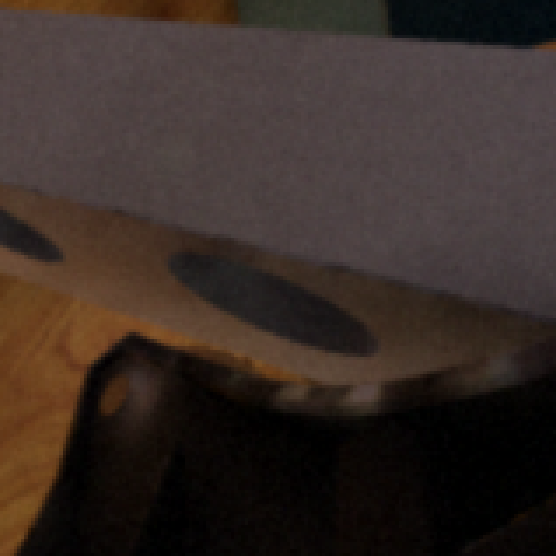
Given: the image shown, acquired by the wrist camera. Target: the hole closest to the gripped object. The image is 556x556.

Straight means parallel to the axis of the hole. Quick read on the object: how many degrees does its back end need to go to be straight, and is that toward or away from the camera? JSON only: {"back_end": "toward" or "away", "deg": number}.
{"back_end": "toward", "deg": 4}

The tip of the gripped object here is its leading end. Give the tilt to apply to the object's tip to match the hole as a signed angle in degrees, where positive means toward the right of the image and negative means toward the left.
-8°

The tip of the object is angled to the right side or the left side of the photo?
It is angled to the right side.

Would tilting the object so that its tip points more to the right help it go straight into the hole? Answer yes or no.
no
